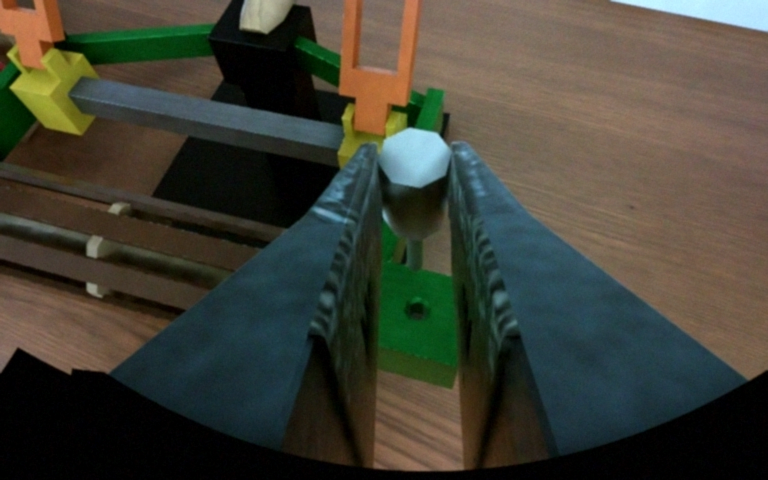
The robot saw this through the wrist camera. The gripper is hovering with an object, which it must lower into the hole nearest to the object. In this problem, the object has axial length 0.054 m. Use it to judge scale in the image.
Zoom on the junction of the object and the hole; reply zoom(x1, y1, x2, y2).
zoom(340, 200, 500, 360)
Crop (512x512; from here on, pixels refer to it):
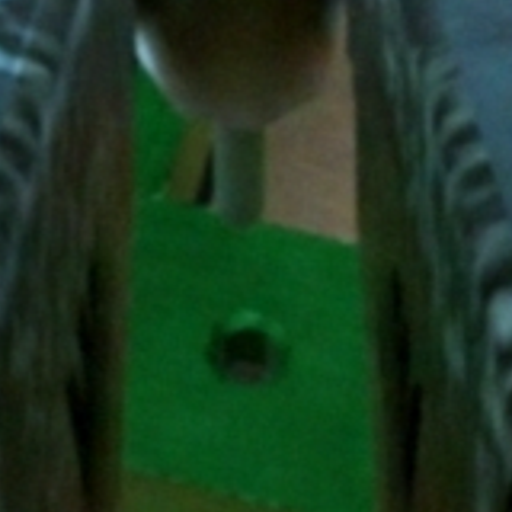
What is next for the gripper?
Move the object 1.0 mm right and 7.1 mm towards the camera. Then slide it straight in.
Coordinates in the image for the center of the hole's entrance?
x=248, y=351
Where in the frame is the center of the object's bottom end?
x=241, y=223
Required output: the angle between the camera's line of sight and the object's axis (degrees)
25°
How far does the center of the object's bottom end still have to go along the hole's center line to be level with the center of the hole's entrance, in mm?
13.3 mm
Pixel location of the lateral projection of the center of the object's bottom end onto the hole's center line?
x=250, y=295
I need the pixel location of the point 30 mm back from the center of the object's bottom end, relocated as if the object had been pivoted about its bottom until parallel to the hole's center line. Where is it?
x=245, y=47
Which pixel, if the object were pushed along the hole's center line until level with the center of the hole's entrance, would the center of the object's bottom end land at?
x=240, y=283
